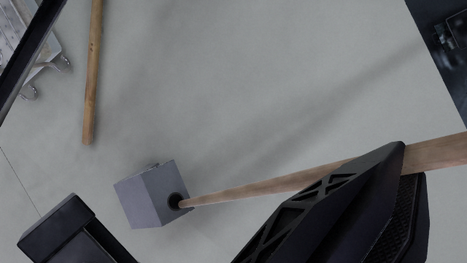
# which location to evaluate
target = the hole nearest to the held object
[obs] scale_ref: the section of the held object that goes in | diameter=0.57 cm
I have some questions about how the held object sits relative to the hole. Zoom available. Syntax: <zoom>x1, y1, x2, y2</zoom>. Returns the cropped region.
<zoom>140, 160, 240, 260</zoom>
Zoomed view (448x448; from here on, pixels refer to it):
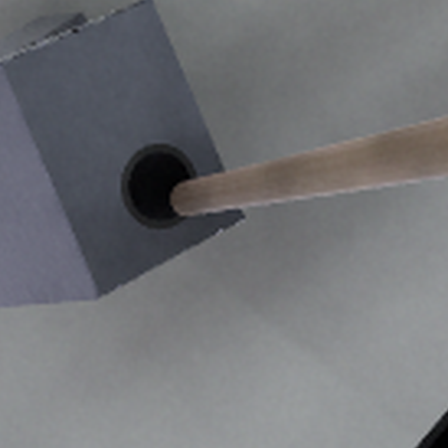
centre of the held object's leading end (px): (184, 198)
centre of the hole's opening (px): (160, 186)
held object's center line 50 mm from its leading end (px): (365, 162)
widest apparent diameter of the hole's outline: 69 px
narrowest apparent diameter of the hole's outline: 62 px
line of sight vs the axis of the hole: 26 degrees
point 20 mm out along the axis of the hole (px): (223, 173)
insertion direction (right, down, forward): [-0.55, 0.24, 0.80]
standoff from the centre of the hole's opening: 3 mm
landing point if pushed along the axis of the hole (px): (174, 200)
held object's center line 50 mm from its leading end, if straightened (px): (368, 165)

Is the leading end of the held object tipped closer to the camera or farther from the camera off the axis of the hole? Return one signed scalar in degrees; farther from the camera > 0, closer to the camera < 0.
0

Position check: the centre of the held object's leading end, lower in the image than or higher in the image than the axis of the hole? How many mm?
lower, 2 mm

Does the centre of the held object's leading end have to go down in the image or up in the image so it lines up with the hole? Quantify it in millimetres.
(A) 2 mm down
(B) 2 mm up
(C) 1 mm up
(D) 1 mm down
B

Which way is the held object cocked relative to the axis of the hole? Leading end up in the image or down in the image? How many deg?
0 degrees
